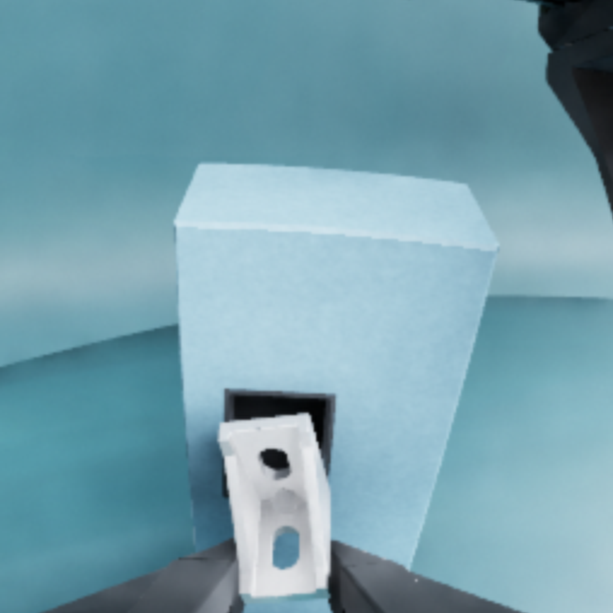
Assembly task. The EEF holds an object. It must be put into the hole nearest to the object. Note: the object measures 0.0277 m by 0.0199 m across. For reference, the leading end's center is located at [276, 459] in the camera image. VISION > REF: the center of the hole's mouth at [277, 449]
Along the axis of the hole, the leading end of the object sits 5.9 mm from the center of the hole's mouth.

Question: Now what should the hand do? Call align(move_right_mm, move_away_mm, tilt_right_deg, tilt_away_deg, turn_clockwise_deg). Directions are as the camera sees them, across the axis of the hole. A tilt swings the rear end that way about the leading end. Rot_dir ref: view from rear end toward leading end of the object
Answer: align(0.0, 2.6, -1, -8, 13)
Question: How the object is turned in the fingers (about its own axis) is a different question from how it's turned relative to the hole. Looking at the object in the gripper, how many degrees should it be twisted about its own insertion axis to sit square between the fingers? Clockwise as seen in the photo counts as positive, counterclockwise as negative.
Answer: 11°
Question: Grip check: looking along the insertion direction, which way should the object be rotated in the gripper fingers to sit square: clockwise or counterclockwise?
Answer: Clockwise
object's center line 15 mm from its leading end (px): [275, 516]
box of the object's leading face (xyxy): [216, 412, 330, 499]
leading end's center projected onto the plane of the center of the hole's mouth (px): [277, 441]
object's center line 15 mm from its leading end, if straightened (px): [274, 510]
